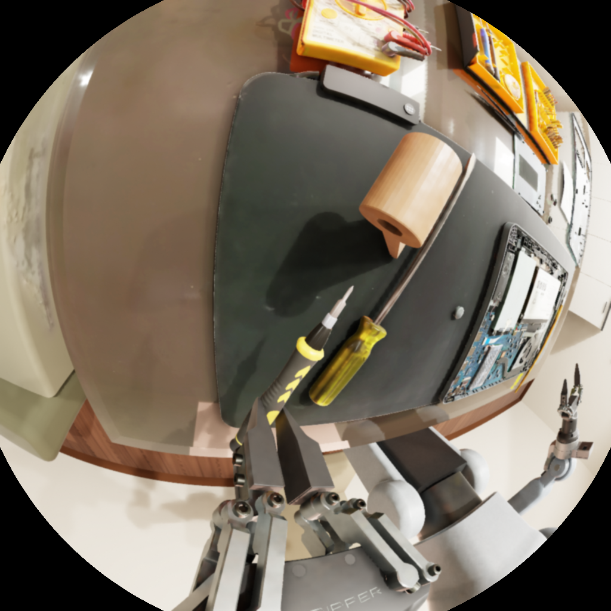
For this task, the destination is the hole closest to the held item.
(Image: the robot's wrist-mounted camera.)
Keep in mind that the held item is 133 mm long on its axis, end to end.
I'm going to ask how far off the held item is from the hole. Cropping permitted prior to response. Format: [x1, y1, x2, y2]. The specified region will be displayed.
[290, 210, 440, 360]
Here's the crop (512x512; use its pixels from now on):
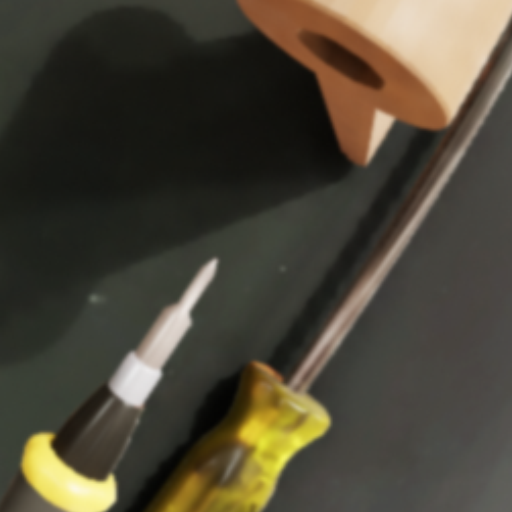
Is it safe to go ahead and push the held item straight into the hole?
No. Shift the held item 1.8 mm away from the camera. Then slide it straight in.
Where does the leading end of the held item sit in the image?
(216, 258)
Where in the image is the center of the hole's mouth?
(340, 59)
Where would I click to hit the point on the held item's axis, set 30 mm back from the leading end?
(92, 440)
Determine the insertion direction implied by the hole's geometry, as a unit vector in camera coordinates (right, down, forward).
[0.52, -0.82, -0.24]
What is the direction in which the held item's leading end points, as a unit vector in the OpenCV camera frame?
[0.52, -0.81, -0.26]
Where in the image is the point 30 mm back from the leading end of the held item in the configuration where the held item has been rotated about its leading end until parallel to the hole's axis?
(93, 443)
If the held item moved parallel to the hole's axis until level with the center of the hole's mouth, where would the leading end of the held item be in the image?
(343, 57)
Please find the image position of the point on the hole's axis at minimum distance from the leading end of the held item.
(216, 258)
